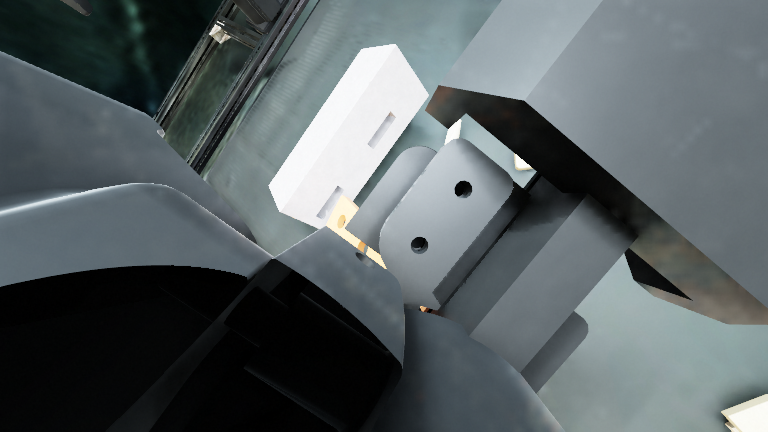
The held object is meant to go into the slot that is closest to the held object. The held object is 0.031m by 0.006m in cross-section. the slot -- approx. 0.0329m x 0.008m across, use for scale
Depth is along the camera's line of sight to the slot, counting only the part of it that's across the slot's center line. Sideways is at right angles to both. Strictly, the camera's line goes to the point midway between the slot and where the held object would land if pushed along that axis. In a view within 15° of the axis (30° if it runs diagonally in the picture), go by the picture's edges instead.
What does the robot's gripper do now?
Turn the held object 8° clockwise, as seen from its back end. Then push it straight in.

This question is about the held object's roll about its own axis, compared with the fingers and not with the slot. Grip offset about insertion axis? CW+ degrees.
-9°

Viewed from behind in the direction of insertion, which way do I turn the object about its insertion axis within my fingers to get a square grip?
Clockwise
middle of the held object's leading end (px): (336, 211)
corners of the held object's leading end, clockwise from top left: (341, 194), (347, 196), (331, 226), (325, 225)
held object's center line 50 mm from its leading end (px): (363, 244)
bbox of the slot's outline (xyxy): [315, 185, 344, 219]
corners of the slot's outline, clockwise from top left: (337, 185), (344, 189), (323, 219), (315, 216)
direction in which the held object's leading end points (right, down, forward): [-0.50, -0.46, 0.73]
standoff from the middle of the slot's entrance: 15.0 mm
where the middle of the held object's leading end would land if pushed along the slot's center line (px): (330, 203)
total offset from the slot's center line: 0.4 mm
